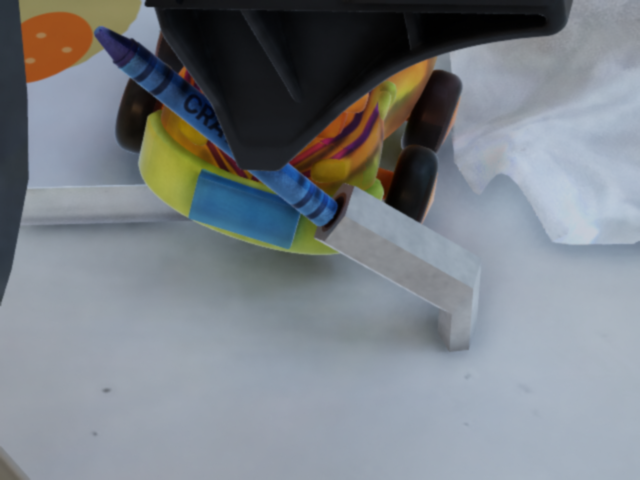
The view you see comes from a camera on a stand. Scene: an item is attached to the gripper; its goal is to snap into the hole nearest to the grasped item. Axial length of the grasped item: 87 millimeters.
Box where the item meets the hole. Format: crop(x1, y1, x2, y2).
crop(260, 130, 370, 240)
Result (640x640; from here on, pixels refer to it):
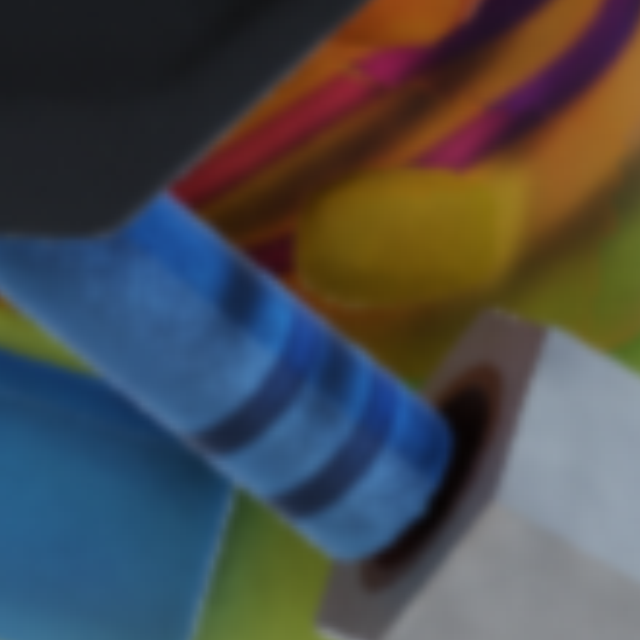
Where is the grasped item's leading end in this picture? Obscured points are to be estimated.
[390, 489]
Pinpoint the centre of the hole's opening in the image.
[429, 477]
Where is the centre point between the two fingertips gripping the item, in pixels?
[41, 142]
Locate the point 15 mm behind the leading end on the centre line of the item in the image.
[175, 317]
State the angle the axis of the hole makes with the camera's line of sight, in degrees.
72 deg
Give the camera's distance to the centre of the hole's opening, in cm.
56.2 cm
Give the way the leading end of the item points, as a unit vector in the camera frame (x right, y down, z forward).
[0.69, 0.54, 0.48]
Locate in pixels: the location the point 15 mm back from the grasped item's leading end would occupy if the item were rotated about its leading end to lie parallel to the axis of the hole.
[132, 343]
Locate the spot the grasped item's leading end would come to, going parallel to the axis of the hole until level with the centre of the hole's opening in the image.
[417, 505]
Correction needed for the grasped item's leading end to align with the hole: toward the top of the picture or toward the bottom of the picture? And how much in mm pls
up, 1.5 mm
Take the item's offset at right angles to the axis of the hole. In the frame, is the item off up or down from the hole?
down
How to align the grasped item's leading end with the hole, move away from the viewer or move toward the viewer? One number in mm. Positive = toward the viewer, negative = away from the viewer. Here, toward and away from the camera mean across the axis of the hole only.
-0.5
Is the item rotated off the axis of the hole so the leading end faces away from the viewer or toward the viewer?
away
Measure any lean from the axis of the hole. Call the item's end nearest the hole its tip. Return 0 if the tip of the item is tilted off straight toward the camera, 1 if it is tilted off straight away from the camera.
1
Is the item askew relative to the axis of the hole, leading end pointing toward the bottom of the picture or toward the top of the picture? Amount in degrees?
down, 8 deg
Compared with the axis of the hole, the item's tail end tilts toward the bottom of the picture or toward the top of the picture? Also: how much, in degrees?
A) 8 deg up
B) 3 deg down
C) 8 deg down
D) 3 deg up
A
